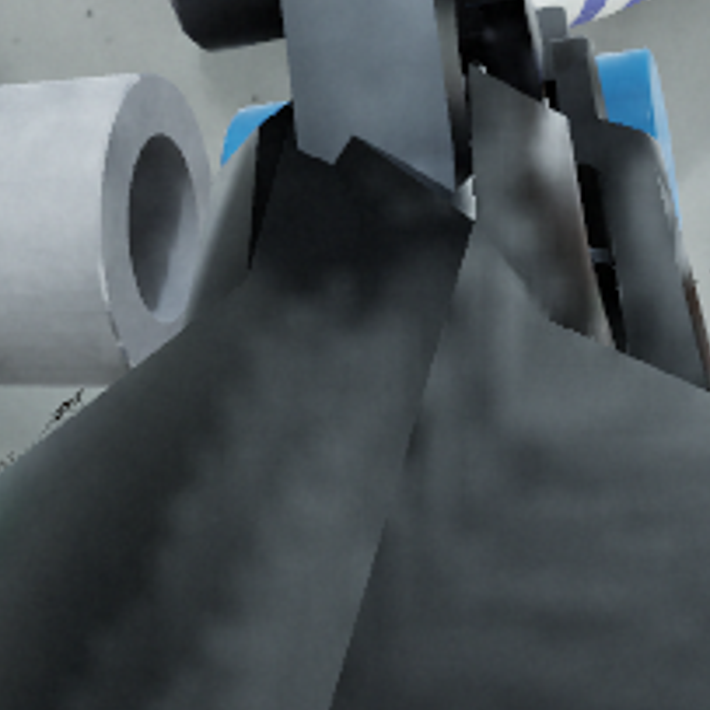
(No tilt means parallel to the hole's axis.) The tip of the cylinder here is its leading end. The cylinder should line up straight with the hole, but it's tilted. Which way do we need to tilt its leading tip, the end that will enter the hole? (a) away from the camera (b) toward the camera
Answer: b

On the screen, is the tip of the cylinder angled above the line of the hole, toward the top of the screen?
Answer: No

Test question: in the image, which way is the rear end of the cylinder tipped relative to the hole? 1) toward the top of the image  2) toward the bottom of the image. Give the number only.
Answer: 1

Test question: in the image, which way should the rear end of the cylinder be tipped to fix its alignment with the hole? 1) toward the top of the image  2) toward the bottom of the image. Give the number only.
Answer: 2

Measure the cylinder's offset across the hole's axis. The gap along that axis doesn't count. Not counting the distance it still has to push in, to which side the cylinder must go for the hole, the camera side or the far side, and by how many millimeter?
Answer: To the far side, 11.8 mm.

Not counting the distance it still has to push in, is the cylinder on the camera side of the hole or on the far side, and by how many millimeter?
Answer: On the camera side, 11.8 mm.

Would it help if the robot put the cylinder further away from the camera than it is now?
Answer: Yes

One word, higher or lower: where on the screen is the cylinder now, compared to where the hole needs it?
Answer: higher

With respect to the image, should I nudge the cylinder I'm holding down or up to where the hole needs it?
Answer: down
